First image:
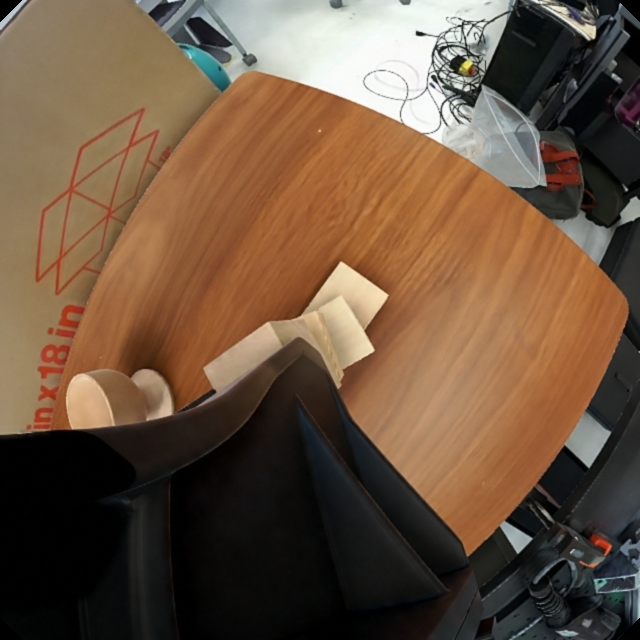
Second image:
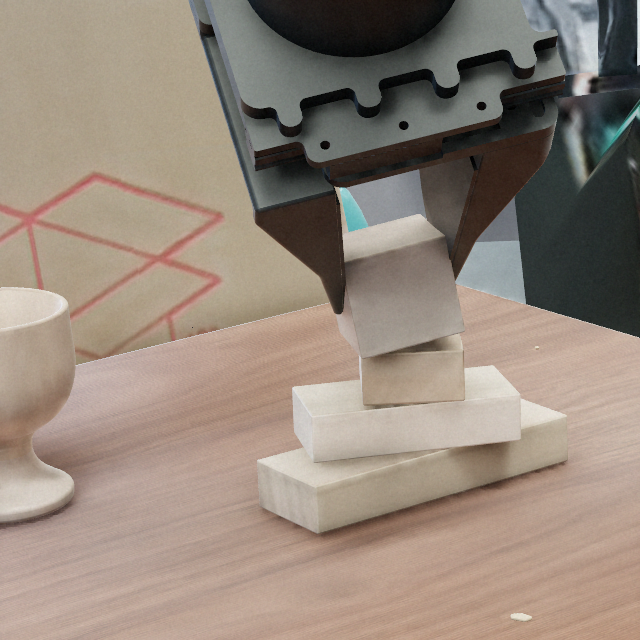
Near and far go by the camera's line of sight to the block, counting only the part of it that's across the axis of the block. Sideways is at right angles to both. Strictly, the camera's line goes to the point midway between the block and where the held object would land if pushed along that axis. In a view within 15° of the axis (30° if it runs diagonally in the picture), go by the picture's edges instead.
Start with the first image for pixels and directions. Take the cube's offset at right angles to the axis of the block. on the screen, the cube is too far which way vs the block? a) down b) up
a
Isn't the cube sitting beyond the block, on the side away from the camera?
Yes
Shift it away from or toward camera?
Toward
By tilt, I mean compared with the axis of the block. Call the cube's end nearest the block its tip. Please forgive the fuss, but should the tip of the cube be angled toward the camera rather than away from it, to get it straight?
No
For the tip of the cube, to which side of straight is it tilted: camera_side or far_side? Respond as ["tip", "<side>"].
["tip", "camera_side"]
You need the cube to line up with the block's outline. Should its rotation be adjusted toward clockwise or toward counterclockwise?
It should be adjusted toward clockwise.
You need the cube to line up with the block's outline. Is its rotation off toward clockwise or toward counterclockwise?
It's off toward counterclockwise.
